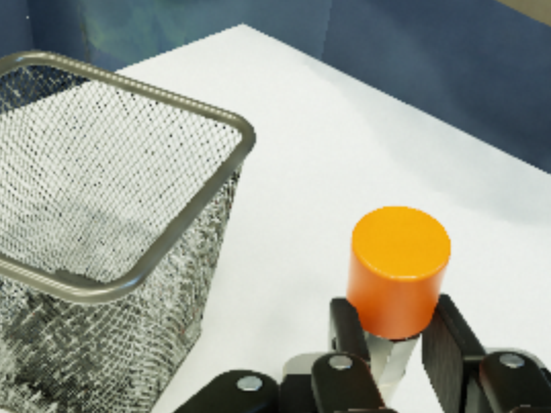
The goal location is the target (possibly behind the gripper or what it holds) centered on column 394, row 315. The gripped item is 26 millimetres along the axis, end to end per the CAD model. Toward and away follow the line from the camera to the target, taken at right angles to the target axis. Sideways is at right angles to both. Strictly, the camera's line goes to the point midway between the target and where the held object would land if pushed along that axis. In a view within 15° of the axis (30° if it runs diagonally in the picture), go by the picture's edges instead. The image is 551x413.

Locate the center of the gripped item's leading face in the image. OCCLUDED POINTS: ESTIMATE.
(389, 302)
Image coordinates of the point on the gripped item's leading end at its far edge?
(402, 270)
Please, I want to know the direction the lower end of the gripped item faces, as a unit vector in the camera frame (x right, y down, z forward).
[0.00, 0.66, 0.75]
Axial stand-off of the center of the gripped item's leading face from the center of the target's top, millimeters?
5 mm
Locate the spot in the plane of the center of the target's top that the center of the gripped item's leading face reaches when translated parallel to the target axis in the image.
(385, 313)
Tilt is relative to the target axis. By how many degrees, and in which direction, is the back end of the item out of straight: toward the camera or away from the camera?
8°, toward the camera
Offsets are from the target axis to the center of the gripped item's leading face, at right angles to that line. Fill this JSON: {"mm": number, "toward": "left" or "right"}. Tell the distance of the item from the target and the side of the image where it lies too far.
{"mm": 2, "toward": "left"}
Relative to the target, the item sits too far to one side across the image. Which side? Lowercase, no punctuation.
left
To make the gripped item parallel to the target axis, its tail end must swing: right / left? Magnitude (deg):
right, 6°
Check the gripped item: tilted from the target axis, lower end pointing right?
yes
